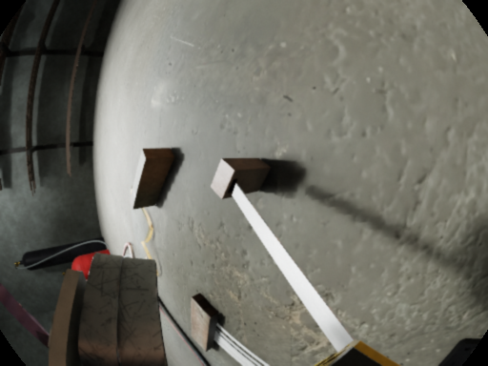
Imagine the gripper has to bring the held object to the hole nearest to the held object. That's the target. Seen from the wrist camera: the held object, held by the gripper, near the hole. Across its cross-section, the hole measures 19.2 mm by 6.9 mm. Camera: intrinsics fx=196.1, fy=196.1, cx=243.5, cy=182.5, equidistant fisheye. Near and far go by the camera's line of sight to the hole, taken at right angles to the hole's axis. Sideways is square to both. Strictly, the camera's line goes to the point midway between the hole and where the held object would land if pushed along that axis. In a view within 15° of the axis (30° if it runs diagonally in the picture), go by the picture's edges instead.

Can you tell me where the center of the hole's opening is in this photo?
[232, 186]
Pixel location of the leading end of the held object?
[234, 189]
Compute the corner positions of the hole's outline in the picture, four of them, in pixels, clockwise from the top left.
[233, 179], [238, 178], [231, 192], [227, 193]
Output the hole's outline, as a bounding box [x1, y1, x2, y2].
[227, 178, 238, 193]
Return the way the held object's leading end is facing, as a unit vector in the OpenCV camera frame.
[-0.38, -0.47, 0.80]
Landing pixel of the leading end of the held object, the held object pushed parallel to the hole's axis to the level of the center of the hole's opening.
[229, 184]
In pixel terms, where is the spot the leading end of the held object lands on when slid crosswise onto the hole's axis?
[237, 190]
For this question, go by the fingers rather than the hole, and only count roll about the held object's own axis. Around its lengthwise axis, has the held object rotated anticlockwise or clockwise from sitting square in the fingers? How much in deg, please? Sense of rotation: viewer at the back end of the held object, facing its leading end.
Unclear from this view: somewhere between 8° clockwise and 26° anticlockwise. I'd look again from closer, or from another side.
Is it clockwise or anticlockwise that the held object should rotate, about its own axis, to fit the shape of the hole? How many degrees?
Can't tell exactly from this view: probably between 5° clockwise and 29° anticlockwise. I'd look again from closer, or from another side.
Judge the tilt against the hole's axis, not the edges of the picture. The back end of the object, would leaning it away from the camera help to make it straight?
Yes
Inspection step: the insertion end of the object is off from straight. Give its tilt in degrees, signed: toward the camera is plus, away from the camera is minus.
-24°
